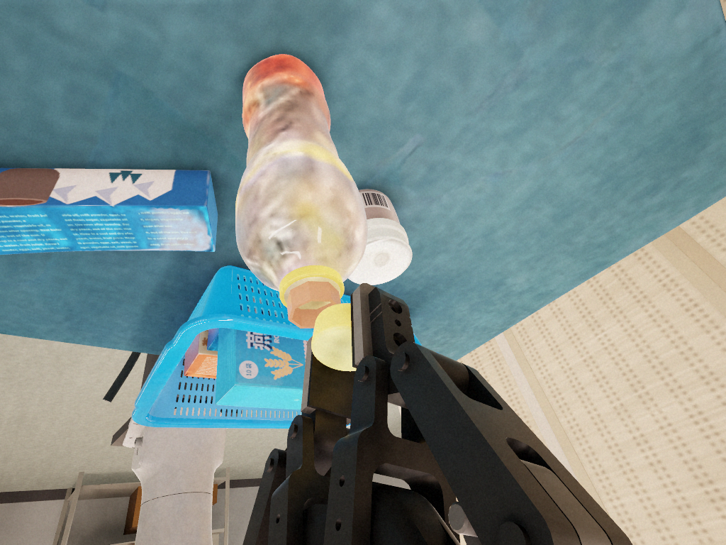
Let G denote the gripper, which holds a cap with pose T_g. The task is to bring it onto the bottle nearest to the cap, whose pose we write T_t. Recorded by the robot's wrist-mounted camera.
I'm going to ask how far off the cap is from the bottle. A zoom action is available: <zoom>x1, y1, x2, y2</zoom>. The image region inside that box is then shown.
<zoom>250, 210, 460, 420</zoom>
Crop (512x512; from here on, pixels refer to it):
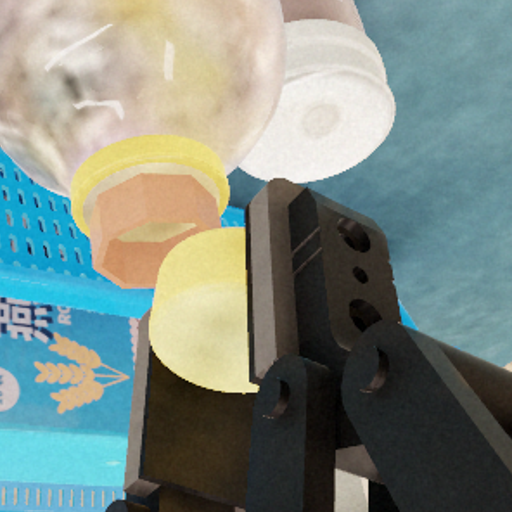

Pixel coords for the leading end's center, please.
[241, 281]

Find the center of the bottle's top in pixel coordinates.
[159, 254]

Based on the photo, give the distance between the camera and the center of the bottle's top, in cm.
16.5 cm

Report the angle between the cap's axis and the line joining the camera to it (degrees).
49°

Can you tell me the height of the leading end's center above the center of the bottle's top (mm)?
9.1 mm

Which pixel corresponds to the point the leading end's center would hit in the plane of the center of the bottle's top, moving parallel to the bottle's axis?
[232, 239]

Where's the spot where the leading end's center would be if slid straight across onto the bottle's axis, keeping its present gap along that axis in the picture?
[165, 297]

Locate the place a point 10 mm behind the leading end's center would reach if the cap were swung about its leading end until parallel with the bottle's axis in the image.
[251, 331]

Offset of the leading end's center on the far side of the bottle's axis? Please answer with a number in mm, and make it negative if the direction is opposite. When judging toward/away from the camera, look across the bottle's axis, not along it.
-0.3

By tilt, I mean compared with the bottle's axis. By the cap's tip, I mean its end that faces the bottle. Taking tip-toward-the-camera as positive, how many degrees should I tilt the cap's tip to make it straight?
11 degrees

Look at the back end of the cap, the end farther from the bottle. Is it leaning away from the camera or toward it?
Toward it

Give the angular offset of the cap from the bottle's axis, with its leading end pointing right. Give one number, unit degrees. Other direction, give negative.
13
